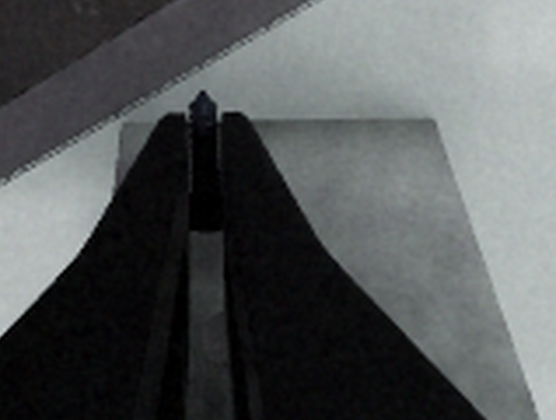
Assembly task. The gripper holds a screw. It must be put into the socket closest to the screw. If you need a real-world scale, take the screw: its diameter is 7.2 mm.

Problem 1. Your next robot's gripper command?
Tilt the screw's back end 6° nearer to the camera, pivoting on its leading end. Shift the screw 3 mm to the right and 4 mm nearer to the camera. Then slide it straight in.
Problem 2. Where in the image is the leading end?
[206, 212]
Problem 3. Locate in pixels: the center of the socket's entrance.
[230, 337]
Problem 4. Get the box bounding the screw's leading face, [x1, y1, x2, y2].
[178, 193, 233, 233]
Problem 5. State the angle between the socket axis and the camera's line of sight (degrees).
35
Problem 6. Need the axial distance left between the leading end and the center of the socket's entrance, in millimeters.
20
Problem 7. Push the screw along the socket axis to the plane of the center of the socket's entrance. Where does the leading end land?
[208, 313]
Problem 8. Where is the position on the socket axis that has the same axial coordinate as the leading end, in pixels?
[229, 235]
